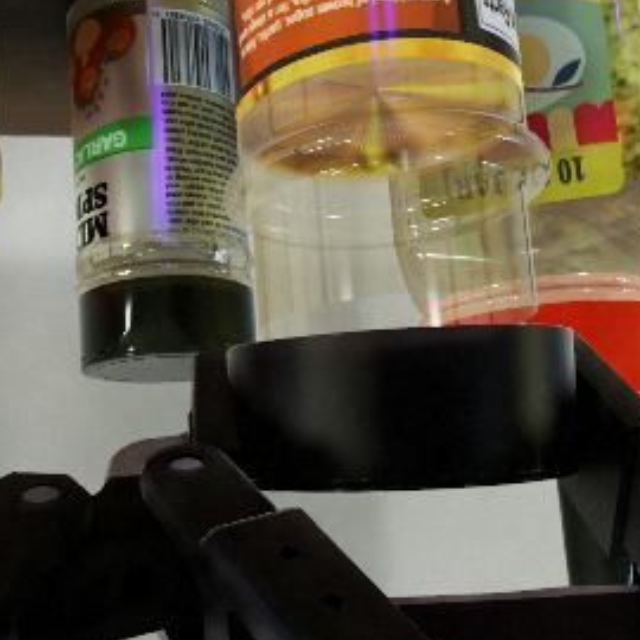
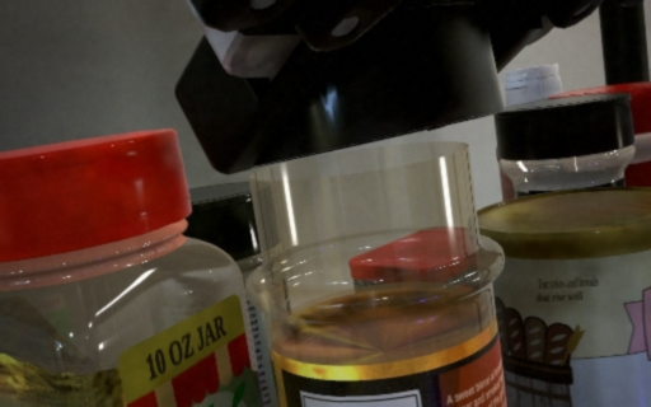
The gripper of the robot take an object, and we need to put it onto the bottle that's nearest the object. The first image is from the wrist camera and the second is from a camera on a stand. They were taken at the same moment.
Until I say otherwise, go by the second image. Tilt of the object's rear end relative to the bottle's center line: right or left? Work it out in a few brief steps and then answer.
Leading end at [370, 141]
10 mm back along its center line: [359, 94]
If it were straight, that would be at [363, 93]
The difference has a component of 3.7 px left
At about 4.88 px/mm, that's 3.7 / 4.88 = 0.8 mm
Its rear end leans asin(0.8 / 10) = 5° that way, so its leading end points right
Answer: Left

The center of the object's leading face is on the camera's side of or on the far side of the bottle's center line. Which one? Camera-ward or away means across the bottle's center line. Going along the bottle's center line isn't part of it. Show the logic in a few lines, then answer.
The second image: leading end at [370, 141], bottle at [370, 254]
The first image: leading end at [394, 341], bottle at [385, 208]
Let g be the gap along the axis, d the offset away from the second image's camera, and s the offset to the right in the second image
s ≈ 3.1 mm
In the second image it looks 23.0 mm out along the axis: 0.97 g + 0.23 d = 23.0
In the first image it looks -0.4 mm across the axis (right is positive): -0.83 d - 0.56 s = -0.4
Solving: g = 24.1 mm, d = -1.6 mm
Answer: Camera's side

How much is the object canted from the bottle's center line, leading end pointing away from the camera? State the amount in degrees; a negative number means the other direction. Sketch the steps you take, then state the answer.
If it were straight, the object would be seen about 85° from end-on
It's seen about 90° from end-on
Its rear end leans 90 - 85 = 5° away from the camera, so its leading end points towards the camera
Answer: -5
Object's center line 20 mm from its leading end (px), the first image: [401, 463]
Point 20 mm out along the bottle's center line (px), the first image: [395, 322]
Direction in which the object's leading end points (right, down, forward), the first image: [-0.05, -1.00, 0.04]
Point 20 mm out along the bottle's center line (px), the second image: [358, 161]
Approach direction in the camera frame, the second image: [0.15, 0.98, 0.15]
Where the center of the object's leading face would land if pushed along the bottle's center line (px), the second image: [385, 253]
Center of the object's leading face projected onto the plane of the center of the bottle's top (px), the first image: [381, 202]

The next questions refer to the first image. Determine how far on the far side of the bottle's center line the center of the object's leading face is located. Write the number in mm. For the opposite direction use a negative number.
-3.4

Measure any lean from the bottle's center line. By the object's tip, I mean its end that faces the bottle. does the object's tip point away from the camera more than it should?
no

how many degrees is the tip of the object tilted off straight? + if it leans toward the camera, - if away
+7°

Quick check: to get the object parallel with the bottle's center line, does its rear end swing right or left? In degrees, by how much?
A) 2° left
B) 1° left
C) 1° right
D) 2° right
D

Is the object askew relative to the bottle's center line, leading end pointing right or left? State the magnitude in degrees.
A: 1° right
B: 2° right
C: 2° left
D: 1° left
B
